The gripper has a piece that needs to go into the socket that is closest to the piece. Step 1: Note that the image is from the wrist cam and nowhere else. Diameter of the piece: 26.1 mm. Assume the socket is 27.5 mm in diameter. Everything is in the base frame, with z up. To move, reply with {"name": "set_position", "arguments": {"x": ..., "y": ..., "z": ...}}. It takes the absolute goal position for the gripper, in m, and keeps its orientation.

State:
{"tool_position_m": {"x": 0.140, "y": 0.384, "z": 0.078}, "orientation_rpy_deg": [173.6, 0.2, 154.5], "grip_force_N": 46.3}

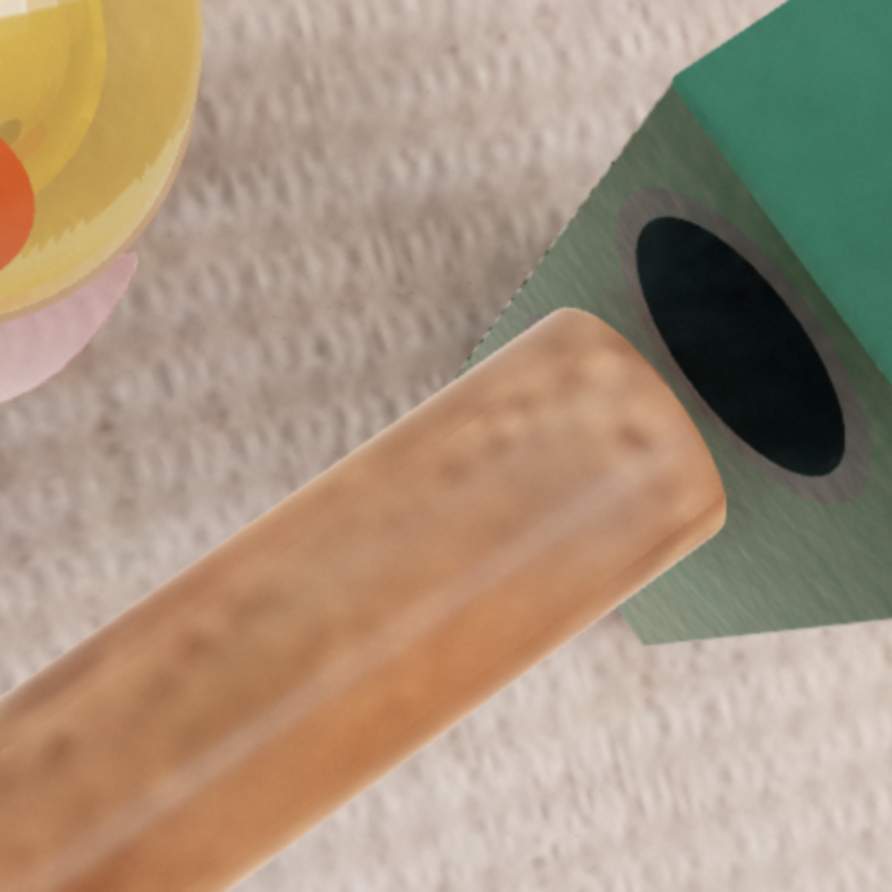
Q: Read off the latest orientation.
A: [173.6, 0.2, 154.5]
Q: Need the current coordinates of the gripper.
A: {"x": 0.140, "y": 0.384, "z": 0.078}
